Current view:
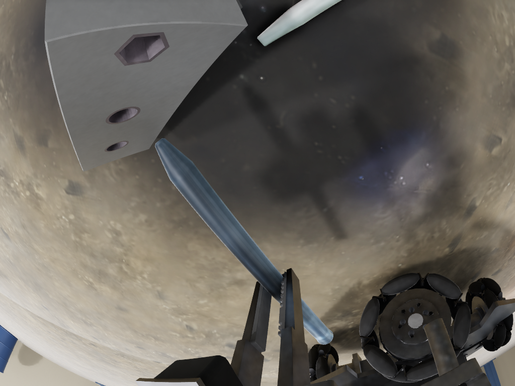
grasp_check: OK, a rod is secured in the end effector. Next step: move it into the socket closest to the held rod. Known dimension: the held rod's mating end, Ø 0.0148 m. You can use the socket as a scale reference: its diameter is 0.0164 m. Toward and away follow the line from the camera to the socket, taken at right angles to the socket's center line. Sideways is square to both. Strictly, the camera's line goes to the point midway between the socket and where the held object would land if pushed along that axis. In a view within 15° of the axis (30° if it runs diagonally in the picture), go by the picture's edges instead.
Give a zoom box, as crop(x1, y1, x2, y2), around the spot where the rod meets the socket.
crop(40, 50, 240, 250)
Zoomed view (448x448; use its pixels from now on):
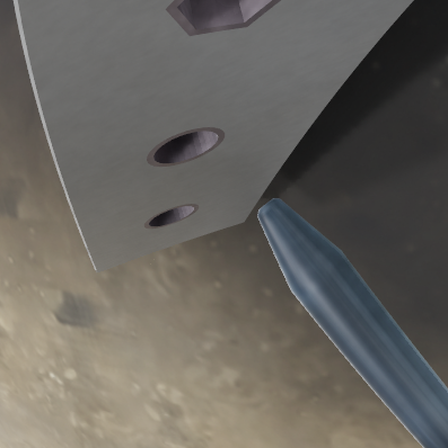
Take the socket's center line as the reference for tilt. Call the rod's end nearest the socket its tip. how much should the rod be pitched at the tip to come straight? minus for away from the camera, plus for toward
-10°
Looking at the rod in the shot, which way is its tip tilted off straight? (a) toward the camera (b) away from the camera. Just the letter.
a
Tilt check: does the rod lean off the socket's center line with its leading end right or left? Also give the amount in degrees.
Left, 18°
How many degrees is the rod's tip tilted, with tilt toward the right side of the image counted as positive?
-18°
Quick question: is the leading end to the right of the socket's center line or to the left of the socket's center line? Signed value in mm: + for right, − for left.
14.1
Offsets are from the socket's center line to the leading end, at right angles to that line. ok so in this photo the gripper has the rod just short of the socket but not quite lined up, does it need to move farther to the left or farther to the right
farther to the left
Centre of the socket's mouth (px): (186, 147)
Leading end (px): (266, 203)
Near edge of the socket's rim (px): (180, 135)
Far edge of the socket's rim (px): (190, 158)
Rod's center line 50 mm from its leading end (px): (394, 368)
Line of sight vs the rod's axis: 89°
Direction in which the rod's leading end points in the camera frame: [-0.53, -0.76, -0.38]
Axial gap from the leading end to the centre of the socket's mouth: 21.4 mm
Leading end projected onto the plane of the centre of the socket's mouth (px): (239, 120)
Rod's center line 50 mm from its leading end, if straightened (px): (345, 411)
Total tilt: 21°
